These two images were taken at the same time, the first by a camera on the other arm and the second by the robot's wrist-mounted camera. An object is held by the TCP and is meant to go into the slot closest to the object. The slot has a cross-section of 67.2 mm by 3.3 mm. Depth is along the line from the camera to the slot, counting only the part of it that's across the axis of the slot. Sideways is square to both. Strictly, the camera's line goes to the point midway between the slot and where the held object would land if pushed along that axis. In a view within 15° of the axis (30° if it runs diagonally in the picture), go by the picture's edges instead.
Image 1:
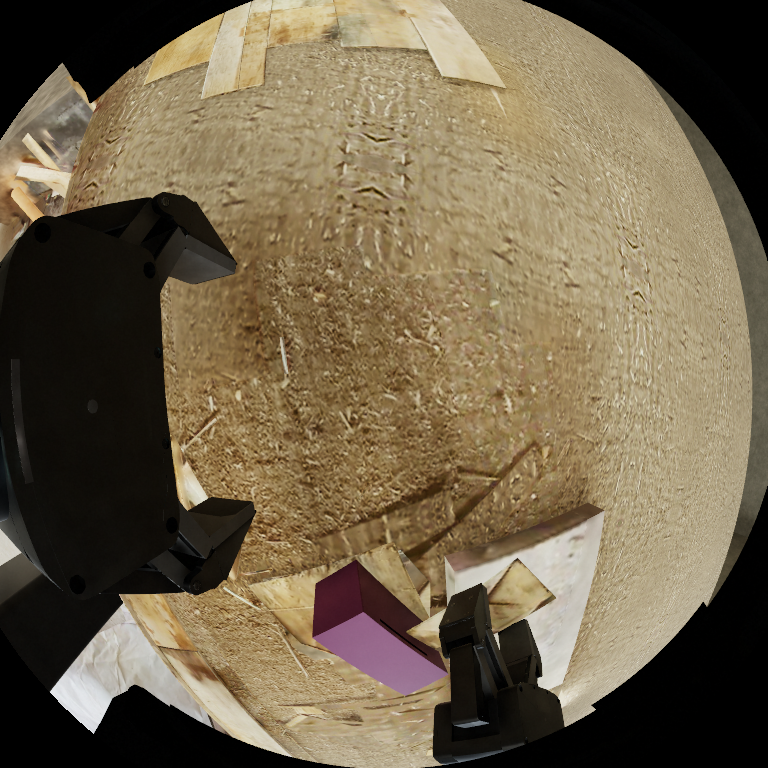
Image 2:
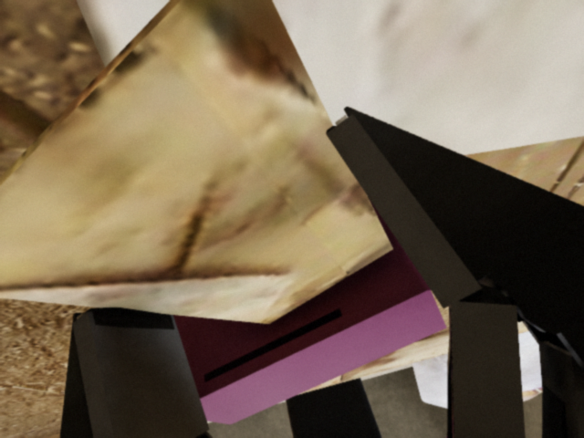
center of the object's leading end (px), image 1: (427, 644)
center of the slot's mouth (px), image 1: (405, 639)
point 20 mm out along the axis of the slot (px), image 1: (427, 627)
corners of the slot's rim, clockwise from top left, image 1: (379, 618), (427, 654), (428, 656), (380, 621)
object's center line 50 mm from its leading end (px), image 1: (477, 619)
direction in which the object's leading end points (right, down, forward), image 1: [-0.77, 0.63, 0.10]
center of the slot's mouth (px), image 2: (269, 346)
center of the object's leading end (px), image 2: (327, 286)
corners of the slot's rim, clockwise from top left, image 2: (204, 374), (339, 308), (342, 315), (204, 382)
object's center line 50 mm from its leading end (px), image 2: (259, 252)
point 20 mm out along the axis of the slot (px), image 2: (242, 332)
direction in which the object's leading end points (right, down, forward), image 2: [0.48, 0.36, 0.80]
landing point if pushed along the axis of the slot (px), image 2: (330, 289)
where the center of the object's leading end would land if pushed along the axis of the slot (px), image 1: (423, 646)
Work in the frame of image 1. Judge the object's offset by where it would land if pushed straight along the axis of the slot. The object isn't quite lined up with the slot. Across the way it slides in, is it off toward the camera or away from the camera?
away
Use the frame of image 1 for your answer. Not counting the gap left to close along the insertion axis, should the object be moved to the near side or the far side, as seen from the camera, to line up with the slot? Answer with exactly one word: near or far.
near
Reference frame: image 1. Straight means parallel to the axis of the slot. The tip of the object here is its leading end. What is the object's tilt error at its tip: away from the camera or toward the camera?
The tip is off by 11° away from the camera.
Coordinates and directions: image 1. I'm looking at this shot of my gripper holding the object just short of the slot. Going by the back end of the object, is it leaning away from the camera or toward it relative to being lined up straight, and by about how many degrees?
Toward the camera, 11°
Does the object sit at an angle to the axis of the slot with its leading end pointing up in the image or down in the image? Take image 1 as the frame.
up
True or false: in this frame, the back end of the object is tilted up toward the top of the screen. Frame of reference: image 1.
False
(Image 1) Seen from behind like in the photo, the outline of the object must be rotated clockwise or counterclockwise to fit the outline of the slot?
clockwise
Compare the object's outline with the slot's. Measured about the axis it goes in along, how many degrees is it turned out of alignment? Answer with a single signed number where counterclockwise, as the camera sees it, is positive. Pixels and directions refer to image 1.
+2 degrees
